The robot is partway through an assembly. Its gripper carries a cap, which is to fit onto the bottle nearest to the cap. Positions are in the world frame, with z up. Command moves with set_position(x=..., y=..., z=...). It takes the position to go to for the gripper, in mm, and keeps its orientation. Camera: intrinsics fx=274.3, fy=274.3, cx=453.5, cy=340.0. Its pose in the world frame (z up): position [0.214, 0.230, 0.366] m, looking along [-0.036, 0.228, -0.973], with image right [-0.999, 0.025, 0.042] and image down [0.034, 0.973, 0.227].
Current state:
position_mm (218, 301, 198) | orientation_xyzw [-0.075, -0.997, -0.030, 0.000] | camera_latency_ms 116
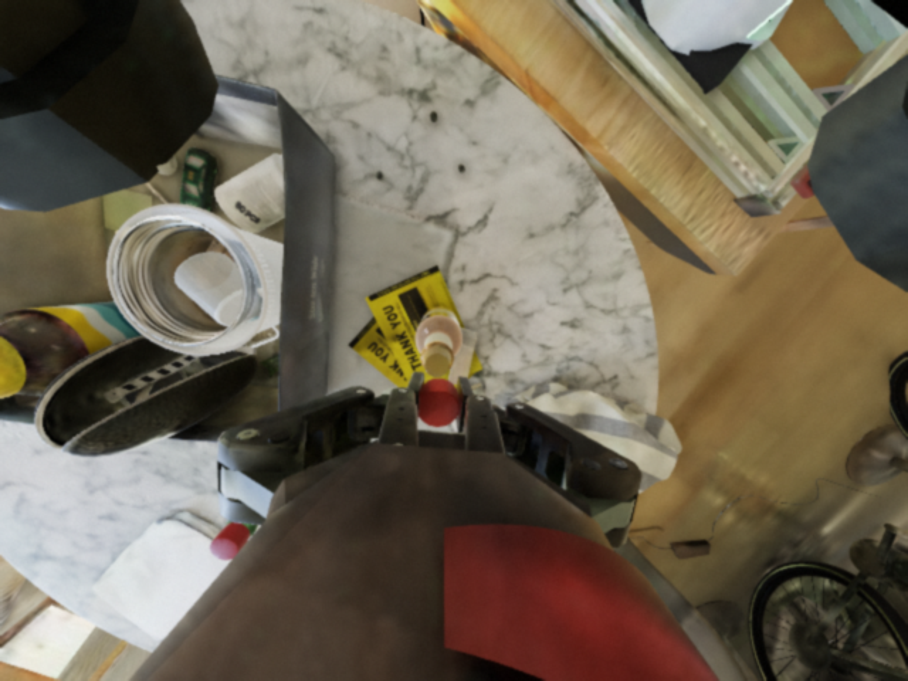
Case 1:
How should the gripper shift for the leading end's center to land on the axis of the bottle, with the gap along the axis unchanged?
set_position(x=219, y=294, z=198)

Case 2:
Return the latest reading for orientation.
[-0.075, -0.997, -0.030, 0.000]

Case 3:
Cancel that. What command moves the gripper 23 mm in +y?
set_position(x=218, y=324, z=198)
